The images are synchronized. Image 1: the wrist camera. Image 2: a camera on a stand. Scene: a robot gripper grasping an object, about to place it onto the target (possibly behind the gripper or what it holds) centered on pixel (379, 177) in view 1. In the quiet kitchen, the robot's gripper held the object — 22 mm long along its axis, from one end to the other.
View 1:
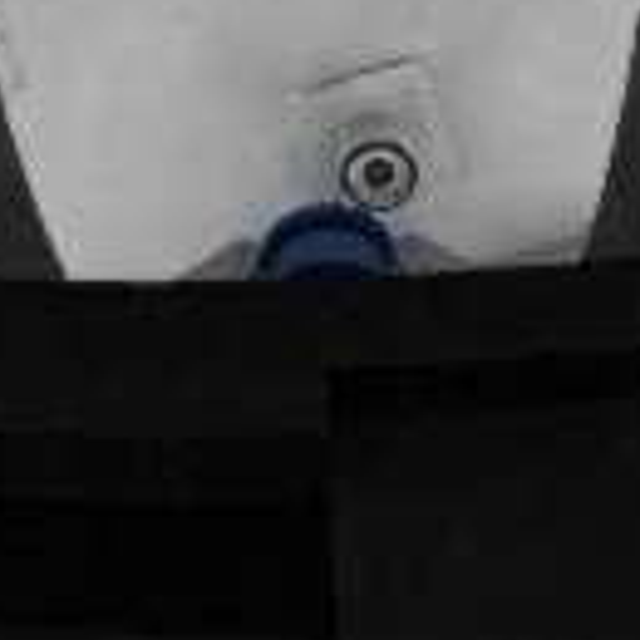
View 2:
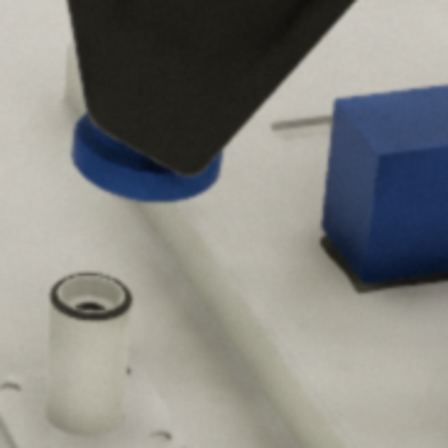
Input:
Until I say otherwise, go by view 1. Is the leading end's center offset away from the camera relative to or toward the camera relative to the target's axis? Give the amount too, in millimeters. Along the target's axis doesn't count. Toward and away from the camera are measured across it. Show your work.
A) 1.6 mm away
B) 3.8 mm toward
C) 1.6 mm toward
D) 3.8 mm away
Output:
View 1: leading end at (328, 265), target at (379, 177)
View 2: leading end at (145, 166), target at (91, 293)
Let g be the gap along the axis, d the offset away from view 1's camera, and s the offset to the right in view 1
s ≈ -5.9 mm
In view 1 it looks 8.6 mm out along the axis: 0.28 g + 0.96 d + 0.05 s = 8.6
In view 2 it looks 12.7 mm out along the axis: 0.84 g + 0.06 d + 0.54 s = 12.7
Solving: g = 18.6 mm, d = 3.8 mm
Answer: D
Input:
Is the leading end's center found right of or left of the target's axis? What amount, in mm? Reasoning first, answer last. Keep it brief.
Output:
Leading end at (328, 265), target at (379, 177)
Gap along the axis ≈ 18.6 mm
Pushed straight on, it lands at (328, 213)
Its miss has a component of 53.1 px left
Scale that way ≈ 9.08 px/mm
Offset = 53.1 / 9.08 = 5.8 mm
Answer: Left, 5.8 mm
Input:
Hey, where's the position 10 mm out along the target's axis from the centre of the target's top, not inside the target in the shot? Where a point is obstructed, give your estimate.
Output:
(382, 203)
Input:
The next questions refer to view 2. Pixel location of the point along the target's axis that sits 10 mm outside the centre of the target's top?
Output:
(96, 209)
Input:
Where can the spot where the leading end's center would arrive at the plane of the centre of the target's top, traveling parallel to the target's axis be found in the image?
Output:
(134, 325)
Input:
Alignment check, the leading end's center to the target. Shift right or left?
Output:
Left
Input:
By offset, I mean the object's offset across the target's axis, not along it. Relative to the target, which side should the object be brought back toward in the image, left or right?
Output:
Left
